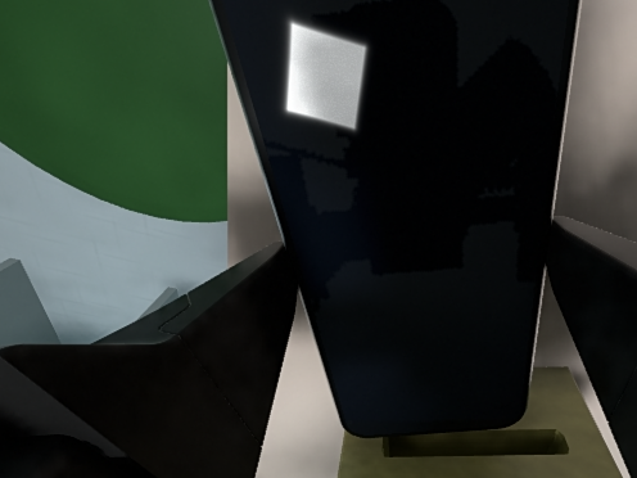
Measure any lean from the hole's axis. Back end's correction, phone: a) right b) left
a

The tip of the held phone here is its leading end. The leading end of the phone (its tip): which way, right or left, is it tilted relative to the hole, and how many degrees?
Right, 6°

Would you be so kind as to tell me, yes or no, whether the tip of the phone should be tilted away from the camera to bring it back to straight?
Yes

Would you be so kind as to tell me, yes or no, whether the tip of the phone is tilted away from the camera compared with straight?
No

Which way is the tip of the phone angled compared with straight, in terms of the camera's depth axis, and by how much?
Toward the camera, 3°

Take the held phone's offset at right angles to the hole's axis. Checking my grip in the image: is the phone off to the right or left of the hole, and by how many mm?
Left, 17.6 mm

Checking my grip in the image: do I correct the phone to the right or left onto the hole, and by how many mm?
Right, 17.6 mm

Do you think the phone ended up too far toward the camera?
Yes

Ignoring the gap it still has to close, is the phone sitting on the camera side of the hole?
Yes
